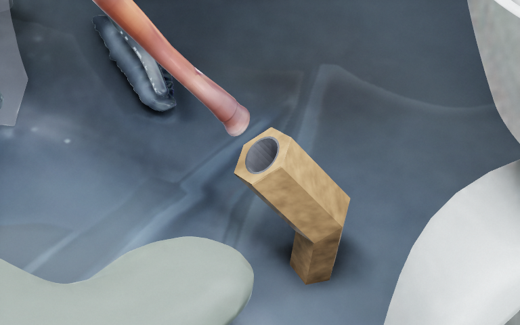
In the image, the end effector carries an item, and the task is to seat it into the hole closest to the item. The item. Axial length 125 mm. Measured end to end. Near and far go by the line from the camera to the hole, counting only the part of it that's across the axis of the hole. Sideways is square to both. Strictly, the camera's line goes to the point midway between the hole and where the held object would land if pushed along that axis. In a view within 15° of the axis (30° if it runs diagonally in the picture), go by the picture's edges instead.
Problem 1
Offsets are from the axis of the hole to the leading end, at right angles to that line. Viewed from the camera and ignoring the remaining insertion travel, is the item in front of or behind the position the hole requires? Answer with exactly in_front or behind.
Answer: in_front
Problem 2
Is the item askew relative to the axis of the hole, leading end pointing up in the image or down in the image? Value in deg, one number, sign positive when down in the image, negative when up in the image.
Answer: 0
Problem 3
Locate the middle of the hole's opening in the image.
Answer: (261, 155)
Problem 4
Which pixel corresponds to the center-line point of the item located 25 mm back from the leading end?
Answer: (194, 79)
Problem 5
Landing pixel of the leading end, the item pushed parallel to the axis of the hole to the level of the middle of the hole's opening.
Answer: (273, 156)
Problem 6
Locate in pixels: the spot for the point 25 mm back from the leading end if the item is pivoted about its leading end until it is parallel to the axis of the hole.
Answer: (194, 79)
